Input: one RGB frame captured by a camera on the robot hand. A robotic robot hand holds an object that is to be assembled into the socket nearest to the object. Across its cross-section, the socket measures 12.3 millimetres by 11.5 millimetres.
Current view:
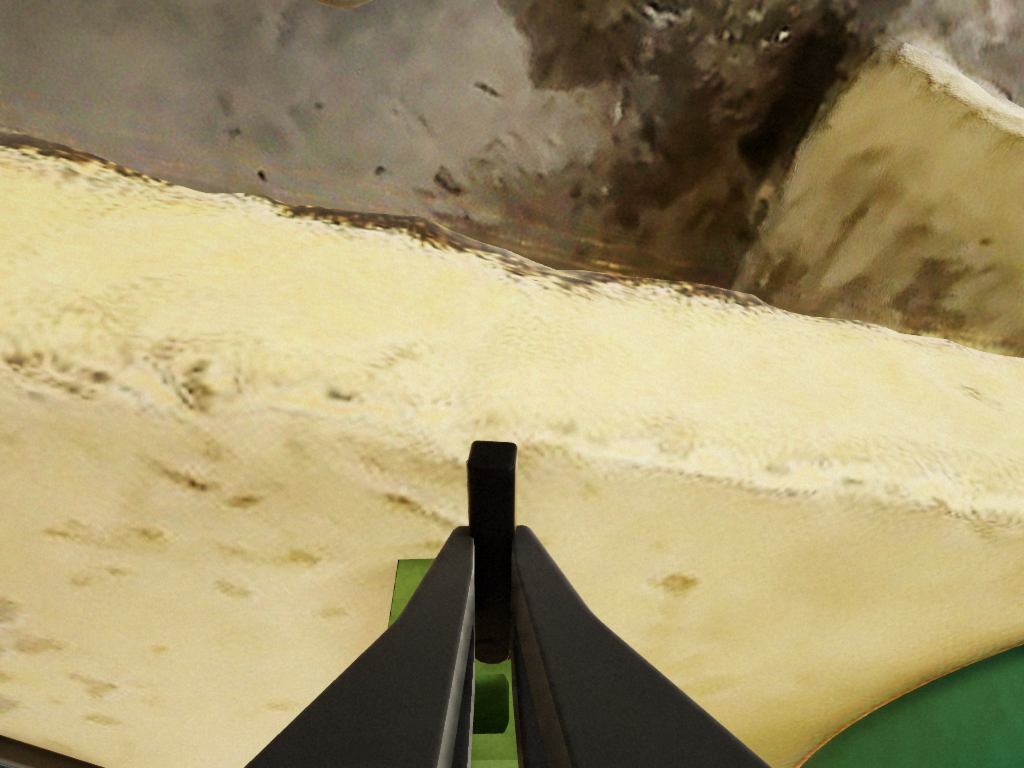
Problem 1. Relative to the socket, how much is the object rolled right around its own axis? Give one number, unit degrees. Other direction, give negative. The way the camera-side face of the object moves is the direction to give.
-5
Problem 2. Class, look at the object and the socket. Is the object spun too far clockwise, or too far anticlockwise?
clockwise
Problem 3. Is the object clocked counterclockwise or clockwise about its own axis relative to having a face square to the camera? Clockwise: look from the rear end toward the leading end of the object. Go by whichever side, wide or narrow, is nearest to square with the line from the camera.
clockwise
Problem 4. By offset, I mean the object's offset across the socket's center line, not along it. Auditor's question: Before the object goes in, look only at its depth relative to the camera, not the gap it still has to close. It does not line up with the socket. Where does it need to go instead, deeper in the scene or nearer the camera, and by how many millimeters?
Nearer the camera, 1.7 mm
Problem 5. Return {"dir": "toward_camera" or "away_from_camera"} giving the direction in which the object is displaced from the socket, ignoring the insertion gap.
{"dir": "away_from_camera"}
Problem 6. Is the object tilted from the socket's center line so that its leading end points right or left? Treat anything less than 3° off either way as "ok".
left
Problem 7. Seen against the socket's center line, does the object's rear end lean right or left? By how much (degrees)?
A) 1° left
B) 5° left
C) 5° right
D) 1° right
C
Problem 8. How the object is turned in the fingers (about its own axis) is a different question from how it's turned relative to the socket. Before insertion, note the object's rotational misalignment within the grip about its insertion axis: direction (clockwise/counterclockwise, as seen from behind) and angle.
Clockwise, 7°
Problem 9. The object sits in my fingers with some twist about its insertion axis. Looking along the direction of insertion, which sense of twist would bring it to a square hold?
Counterclockwise
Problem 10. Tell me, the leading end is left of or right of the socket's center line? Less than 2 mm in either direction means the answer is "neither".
right
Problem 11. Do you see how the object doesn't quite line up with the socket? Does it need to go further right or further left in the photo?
It needs to go further left.
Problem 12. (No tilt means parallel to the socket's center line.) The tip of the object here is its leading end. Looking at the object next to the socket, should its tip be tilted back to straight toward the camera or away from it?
Its tip should be tilted back away from the camera.
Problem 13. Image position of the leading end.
x=494, y=648
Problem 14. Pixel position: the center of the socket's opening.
x=477, y=703
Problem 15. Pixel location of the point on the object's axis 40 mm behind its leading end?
x=492, y=485
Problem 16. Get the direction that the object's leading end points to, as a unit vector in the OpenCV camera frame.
[-0.01, 0.83, 0.56]
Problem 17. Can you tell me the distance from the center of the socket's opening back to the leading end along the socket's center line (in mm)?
15.7 mm
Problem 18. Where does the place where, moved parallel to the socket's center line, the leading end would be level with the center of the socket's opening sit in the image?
x=500, y=689
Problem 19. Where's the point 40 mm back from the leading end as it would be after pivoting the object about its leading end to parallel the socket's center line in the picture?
x=475, y=507
